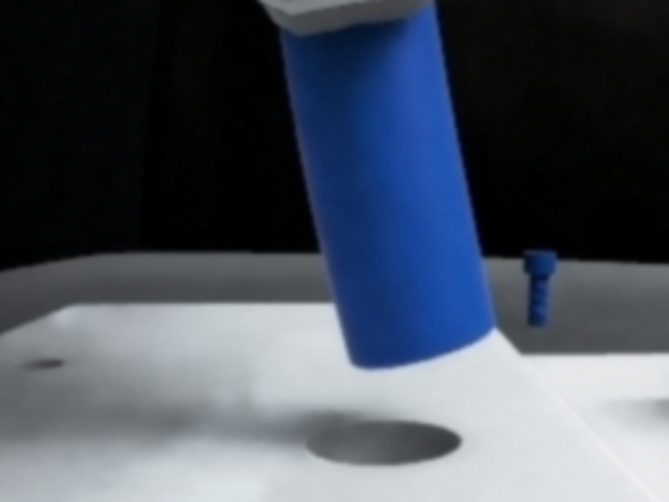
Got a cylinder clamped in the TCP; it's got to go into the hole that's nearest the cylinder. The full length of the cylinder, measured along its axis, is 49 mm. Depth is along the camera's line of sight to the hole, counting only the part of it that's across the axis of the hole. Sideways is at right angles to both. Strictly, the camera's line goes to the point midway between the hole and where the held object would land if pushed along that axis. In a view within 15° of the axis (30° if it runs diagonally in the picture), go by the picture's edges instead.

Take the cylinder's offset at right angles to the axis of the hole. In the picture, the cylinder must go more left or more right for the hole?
More left
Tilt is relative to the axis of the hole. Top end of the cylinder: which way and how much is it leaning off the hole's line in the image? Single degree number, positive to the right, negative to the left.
-15°
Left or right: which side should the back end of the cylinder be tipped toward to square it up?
Right
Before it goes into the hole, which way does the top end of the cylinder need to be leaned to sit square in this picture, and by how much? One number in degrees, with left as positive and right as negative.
-15°
